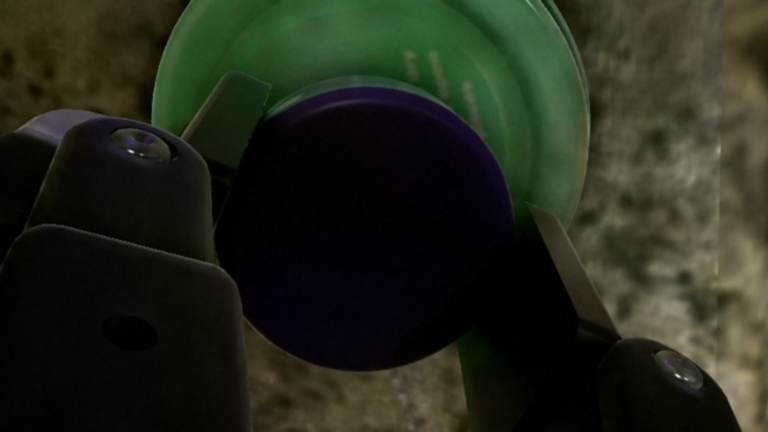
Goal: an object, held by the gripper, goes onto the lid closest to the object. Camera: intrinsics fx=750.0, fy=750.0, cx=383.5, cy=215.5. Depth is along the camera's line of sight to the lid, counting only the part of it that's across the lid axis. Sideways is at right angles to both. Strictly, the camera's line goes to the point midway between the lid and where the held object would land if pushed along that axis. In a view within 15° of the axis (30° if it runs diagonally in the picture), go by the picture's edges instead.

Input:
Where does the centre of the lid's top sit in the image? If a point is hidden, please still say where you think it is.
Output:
[362, 154]
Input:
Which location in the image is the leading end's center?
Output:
[360, 209]
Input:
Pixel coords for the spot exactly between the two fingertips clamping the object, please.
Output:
[369, 200]
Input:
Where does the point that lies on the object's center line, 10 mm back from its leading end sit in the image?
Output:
[365, 230]
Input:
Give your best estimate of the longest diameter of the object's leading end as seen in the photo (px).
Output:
267 px
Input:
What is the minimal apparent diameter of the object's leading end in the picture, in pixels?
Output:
253 px
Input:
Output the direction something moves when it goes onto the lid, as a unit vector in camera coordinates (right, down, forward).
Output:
[0.11, -0.36, 0.93]
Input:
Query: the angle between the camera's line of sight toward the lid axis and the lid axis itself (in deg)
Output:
18 degrees
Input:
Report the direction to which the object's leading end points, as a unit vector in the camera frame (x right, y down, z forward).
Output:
[-0.10, -0.30, 0.95]
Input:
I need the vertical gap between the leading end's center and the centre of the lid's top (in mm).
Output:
7.6 mm
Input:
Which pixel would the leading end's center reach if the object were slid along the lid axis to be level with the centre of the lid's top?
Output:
[366, 192]
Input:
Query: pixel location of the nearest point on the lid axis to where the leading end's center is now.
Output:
[355, 168]
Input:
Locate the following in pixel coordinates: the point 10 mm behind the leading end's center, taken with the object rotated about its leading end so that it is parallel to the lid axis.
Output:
[350, 234]
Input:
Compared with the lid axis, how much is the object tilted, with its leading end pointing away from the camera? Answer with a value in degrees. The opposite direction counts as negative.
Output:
8
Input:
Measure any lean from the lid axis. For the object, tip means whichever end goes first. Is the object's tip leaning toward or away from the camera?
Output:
It's leaning away from the camera.
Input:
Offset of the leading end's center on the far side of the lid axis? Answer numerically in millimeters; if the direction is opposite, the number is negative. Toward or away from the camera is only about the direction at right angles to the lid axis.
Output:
5.6
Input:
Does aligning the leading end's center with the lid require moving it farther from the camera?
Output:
no
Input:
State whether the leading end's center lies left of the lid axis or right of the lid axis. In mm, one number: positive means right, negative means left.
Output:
3.1
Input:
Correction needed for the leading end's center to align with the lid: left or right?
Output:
left
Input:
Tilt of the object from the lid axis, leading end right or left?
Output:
left
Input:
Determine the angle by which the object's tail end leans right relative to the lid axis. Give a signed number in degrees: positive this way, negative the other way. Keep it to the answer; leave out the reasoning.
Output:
10
